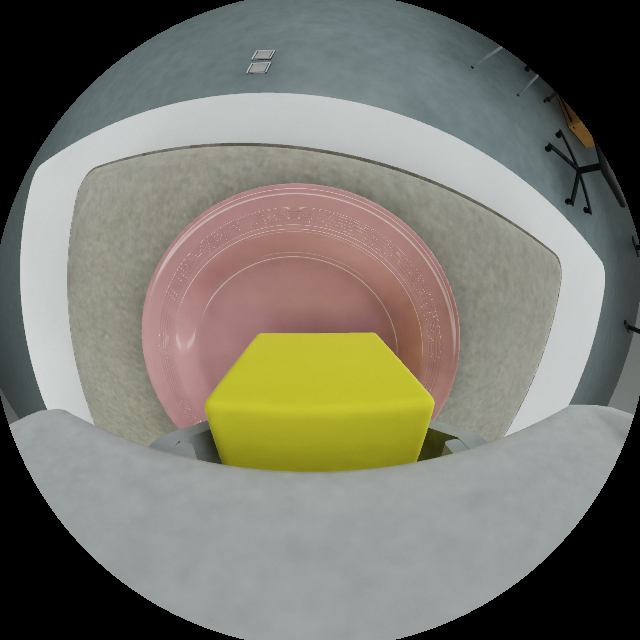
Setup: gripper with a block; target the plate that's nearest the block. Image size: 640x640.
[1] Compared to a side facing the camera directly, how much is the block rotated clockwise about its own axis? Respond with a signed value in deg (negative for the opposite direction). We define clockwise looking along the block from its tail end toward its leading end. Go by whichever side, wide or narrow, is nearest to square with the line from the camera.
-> 1

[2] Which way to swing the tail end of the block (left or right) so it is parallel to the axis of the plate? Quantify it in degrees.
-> 1 deg left

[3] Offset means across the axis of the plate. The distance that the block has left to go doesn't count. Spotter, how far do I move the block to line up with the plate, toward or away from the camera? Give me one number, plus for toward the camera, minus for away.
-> +2.1 mm

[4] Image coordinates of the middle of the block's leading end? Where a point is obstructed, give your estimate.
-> (317, 386)

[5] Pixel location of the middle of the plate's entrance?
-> (290, 377)

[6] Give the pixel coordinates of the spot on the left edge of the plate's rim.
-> (145, 351)

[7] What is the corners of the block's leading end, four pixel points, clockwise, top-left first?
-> (257, 332), (375, 331), (366, 427), (268, 428)

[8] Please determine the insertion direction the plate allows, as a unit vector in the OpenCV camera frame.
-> [-0.01, -0.24, 0.97]

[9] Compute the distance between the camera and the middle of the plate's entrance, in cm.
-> 12.3 cm

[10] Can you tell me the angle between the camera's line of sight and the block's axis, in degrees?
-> 30

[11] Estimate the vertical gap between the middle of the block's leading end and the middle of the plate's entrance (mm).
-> 3.4

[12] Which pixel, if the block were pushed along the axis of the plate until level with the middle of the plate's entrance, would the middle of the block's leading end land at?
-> (317, 383)

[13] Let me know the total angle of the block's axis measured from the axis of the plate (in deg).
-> 1

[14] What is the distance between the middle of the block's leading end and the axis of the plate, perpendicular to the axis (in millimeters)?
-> 14.8
